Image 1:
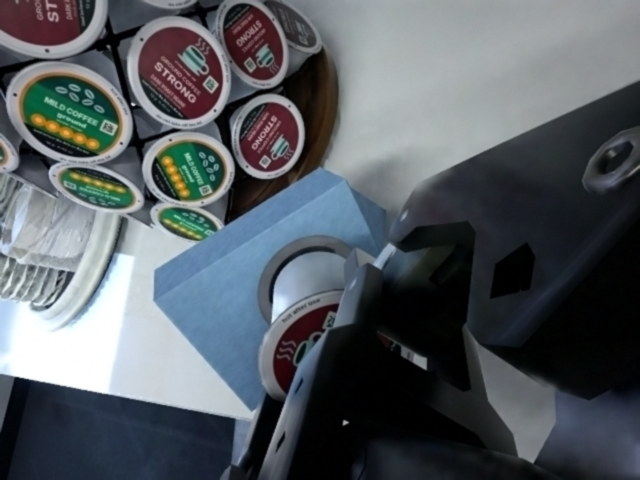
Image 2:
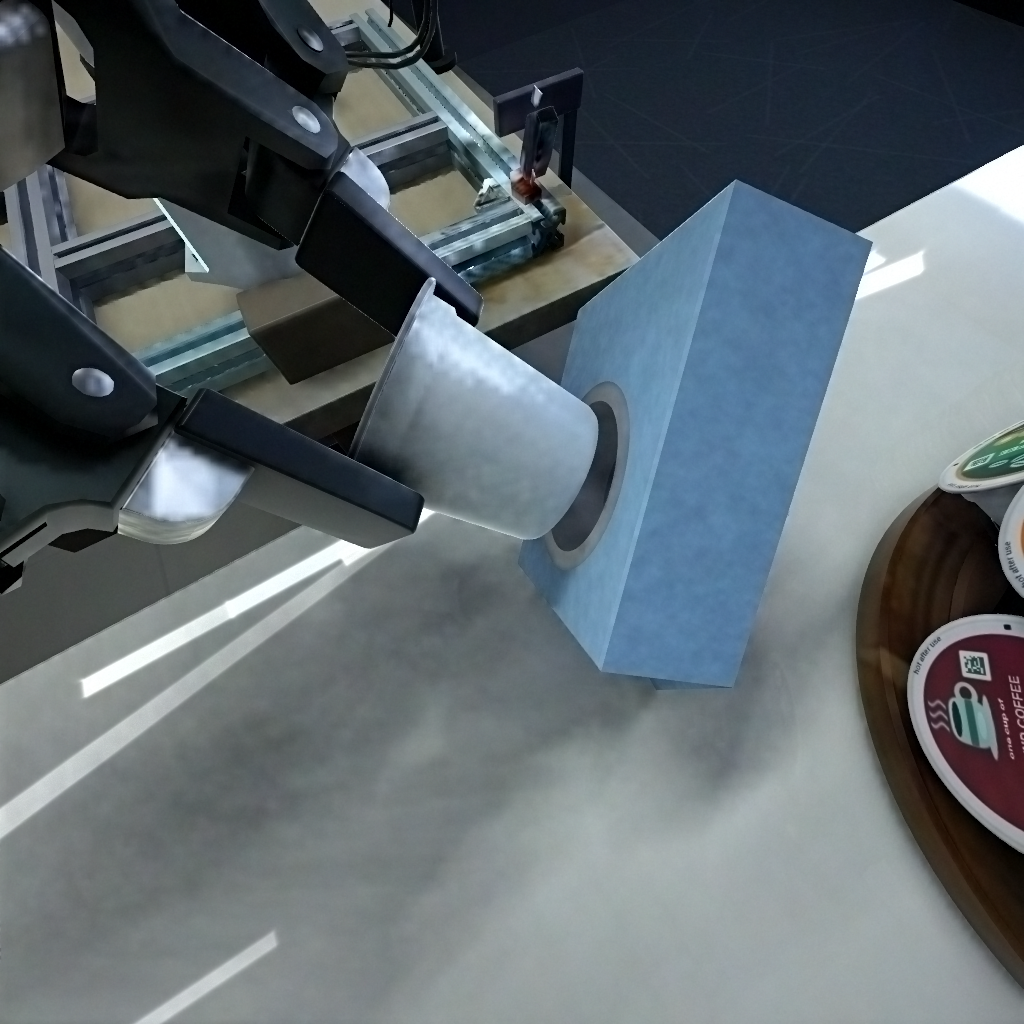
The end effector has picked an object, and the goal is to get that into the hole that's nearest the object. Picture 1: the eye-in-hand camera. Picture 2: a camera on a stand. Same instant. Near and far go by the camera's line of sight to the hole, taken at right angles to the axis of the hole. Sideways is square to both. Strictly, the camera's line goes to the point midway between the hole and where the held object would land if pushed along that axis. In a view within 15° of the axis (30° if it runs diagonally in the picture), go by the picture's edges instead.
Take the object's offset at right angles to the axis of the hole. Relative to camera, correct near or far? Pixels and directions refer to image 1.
Far

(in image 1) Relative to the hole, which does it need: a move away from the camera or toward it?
away

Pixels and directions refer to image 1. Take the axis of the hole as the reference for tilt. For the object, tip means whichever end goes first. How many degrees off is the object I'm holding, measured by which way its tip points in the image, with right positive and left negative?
11°

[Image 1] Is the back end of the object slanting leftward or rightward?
It slants leftward.

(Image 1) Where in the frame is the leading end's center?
(317, 289)

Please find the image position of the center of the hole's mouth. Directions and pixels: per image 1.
(313, 288)

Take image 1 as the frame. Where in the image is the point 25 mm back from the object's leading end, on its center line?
(327, 324)

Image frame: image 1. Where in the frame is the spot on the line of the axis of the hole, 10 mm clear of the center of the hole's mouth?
(321, 299)

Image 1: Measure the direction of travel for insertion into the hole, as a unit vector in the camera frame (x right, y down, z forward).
[-0.36, -0.32, 0.88]

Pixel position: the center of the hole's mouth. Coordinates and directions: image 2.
(578, 476)

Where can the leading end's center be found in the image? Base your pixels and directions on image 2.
(556, 474)

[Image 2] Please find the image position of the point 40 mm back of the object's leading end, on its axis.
(403, 400)

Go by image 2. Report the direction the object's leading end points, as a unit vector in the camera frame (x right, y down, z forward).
[0.87, 0.38, 0.30]

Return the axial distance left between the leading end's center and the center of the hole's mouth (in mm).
7.1 mm

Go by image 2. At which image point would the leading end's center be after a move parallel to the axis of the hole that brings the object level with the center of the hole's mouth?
(582, 480)

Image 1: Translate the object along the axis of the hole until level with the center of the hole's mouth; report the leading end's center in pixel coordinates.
(311, 282)

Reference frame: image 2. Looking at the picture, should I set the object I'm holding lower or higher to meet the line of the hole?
higher
